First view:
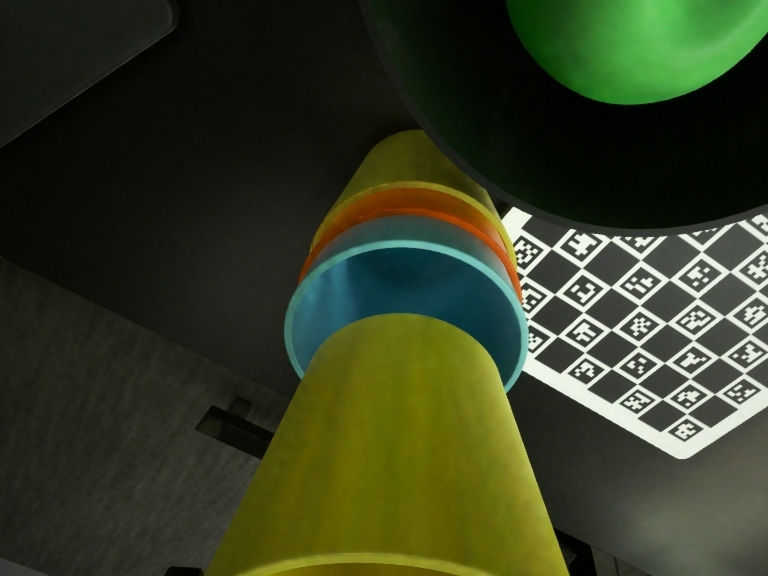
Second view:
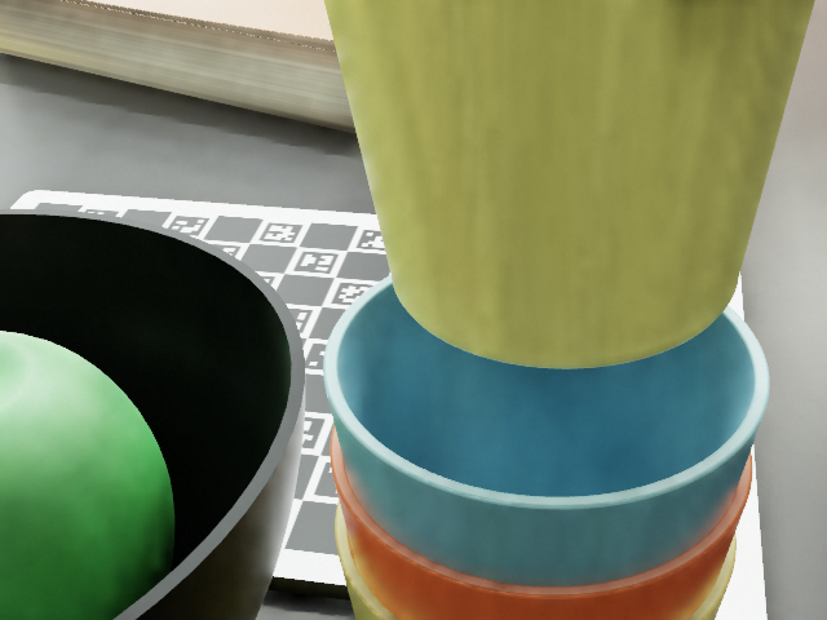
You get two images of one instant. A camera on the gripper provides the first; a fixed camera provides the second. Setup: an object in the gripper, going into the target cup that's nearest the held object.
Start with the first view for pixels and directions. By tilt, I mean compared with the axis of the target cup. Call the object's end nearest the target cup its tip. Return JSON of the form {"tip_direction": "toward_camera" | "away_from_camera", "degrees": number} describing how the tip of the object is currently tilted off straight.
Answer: {"tip_direction": "away_from_camera", "degrees": 2.2}
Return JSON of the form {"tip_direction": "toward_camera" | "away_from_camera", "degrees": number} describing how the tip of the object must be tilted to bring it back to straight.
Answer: {"tip_direction": "toward_camera", "degrees": 2.2}
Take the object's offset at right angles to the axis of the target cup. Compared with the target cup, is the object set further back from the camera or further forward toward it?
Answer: Further back
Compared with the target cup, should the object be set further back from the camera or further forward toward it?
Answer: Further forward
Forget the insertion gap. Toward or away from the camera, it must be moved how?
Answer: Toward the camera
